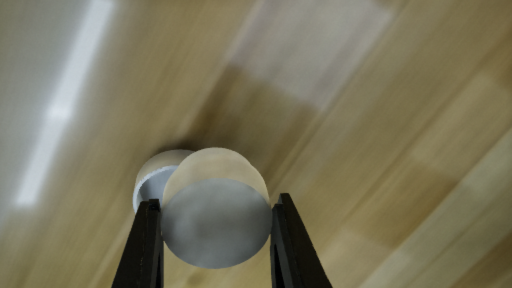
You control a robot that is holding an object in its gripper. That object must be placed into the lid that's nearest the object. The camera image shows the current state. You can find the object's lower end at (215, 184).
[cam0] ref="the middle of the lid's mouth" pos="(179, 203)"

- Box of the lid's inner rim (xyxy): [136, 168, 222, 234]
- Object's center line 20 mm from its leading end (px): (216, 218)
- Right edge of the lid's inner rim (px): (222, 202)
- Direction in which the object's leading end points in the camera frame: [-0.11, -0.43, 0.89]
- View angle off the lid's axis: 39°
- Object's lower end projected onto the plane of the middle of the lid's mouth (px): (214, 176)
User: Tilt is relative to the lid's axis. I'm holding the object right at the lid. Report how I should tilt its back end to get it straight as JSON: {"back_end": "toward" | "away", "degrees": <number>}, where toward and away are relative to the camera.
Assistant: {"back_end": "away", "degrees": 6}
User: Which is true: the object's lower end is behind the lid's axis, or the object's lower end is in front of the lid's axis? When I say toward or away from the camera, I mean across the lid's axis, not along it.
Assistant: In front
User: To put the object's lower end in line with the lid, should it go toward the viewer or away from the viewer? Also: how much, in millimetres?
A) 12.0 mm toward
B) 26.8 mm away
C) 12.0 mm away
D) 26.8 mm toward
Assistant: C
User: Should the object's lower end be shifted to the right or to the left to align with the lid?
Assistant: Left
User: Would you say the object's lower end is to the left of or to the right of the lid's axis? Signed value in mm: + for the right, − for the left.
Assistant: 12.5
